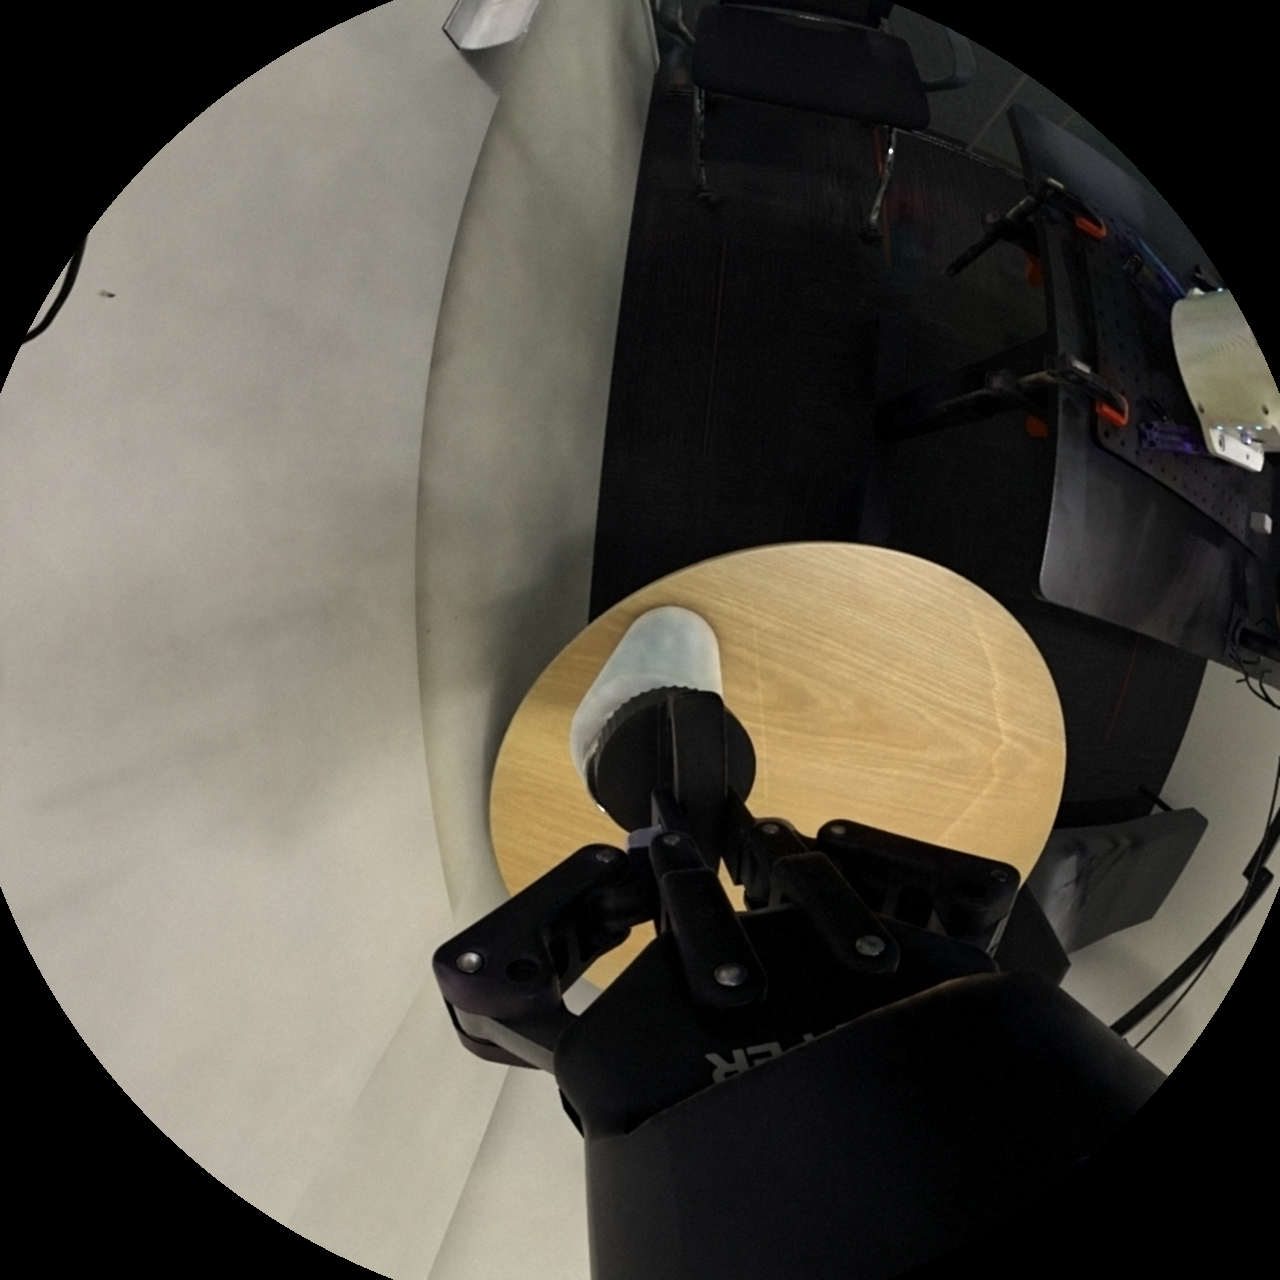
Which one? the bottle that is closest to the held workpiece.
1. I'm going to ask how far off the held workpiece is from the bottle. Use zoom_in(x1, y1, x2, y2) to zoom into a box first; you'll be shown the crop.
zoom_in(500, 590, 850, 940)
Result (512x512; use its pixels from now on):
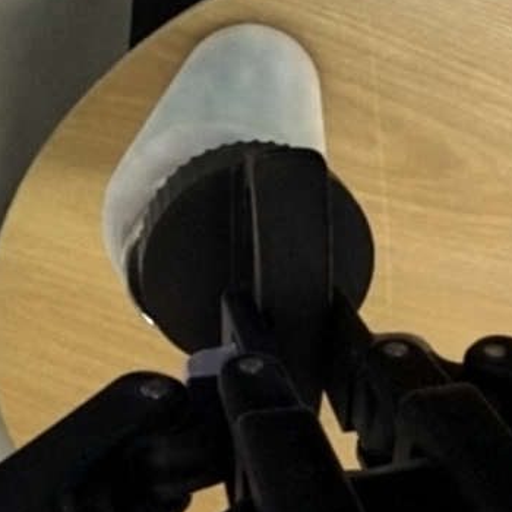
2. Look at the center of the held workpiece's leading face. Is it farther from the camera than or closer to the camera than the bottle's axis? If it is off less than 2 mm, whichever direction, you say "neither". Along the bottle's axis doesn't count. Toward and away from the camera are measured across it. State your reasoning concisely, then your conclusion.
Leading end at (249,244), bottle at (202,281)
Gap along the axis ≈ 11.3 mm
Pushed straight on, it lands at (252,228)
Its miss has a component of 62.0 px closer to the camera
Scale that way ≈ 2.56 px/mm
Offset = 62.0 / 2.56 = 24.2 mm
=> closer
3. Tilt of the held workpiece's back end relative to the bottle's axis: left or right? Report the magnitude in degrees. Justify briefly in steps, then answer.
Leading end at (249,244)
50 mm back along its center line: (282,325)
If it were straight, that would be at (234,340)
The difference has a component of 42.7 px right
At about 4.03 px/mm, that's 42.7 / 4.03 = 10.6 mm
Its back end leans asin(10.6 / 50) = 12° that way, so its leading end points left
=> right, 12 degrees
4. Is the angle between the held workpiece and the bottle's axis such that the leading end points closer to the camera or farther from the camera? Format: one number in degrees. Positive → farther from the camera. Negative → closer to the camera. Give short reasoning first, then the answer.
Leading end at (249,244)
50 mm back along its center line: (282,325)
If it were straight, that would be at (234,340)
The difference has a component of 19.8 px closer to the camera
At about 3.21 px/mm, that's 19.8 / 3.21 = 6.2 mm
Its back end leans asin(6.2 / 50) = 7° that way, so its leading end points farther from the camera
=> 7
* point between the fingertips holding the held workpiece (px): (280,320)
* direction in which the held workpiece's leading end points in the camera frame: [-0.10, -0.17, 0.98]
